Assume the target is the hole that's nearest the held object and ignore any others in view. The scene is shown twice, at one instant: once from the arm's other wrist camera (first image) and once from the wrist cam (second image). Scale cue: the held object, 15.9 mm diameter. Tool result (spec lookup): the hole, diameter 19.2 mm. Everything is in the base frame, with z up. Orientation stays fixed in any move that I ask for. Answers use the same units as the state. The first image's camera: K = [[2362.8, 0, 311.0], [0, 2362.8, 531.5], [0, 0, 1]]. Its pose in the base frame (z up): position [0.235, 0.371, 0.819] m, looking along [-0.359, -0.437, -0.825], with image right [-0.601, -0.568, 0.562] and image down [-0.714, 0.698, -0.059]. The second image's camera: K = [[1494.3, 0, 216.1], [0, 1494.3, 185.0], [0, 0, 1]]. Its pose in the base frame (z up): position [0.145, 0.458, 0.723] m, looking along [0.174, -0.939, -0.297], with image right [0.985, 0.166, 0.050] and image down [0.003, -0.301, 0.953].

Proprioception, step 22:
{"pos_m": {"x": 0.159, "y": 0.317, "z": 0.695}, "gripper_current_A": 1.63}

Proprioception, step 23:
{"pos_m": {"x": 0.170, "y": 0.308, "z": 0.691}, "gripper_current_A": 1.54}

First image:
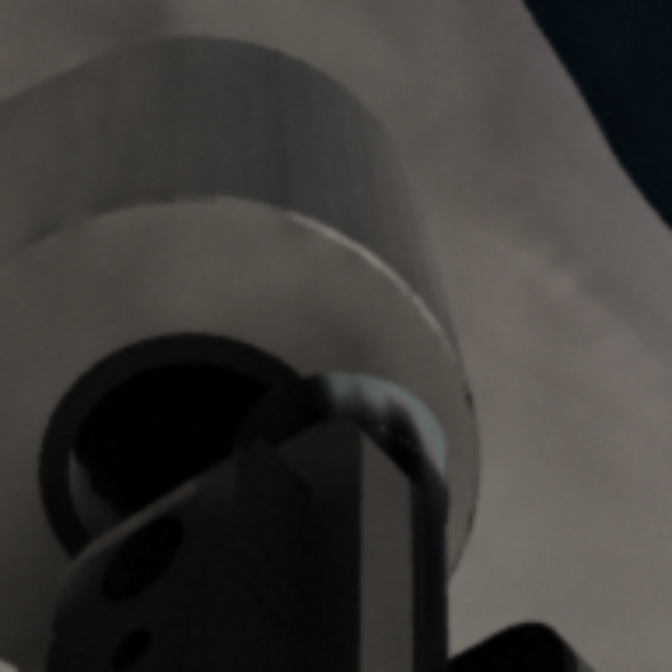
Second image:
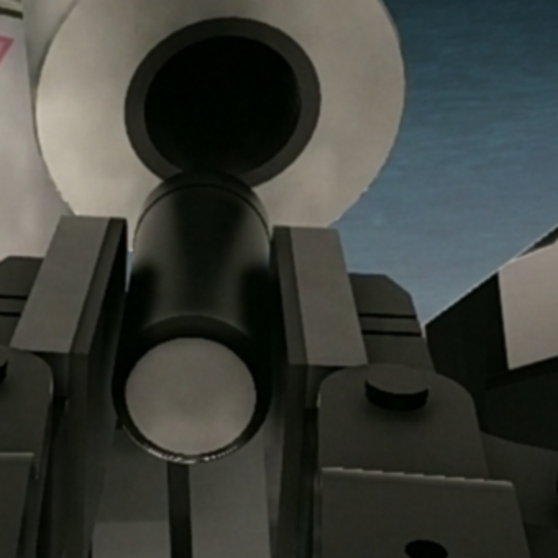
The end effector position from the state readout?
{"x": 0.170, "y": 0.308, "z": 0.691}
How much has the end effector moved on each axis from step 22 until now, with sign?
{"x": 0.011, "y": -0.009, "z": -0.004}
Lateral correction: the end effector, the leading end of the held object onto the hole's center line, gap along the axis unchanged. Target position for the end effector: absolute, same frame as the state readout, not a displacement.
{"x": 0.173, "y": 0.317, "z": 0.683}
